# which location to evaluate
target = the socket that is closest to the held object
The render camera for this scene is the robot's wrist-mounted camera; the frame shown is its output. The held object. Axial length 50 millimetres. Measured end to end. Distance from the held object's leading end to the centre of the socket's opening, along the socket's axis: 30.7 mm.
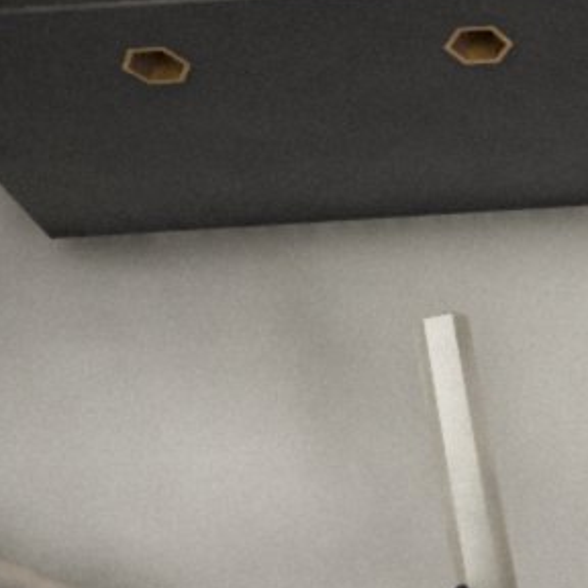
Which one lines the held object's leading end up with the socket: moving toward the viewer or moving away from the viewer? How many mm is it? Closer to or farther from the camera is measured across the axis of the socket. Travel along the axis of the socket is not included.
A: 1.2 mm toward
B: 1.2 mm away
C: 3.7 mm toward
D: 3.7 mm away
C

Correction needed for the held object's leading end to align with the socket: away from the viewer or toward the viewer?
Toward

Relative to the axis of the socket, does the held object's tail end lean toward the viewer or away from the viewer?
Away

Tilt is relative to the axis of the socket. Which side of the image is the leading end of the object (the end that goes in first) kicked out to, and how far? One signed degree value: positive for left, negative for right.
10°
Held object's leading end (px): (440, 320)
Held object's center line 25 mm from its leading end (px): (486, 587)
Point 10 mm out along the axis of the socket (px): (479, 122)
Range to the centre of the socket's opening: 12.9 cm
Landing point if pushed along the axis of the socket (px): (443, 64)
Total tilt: 13°
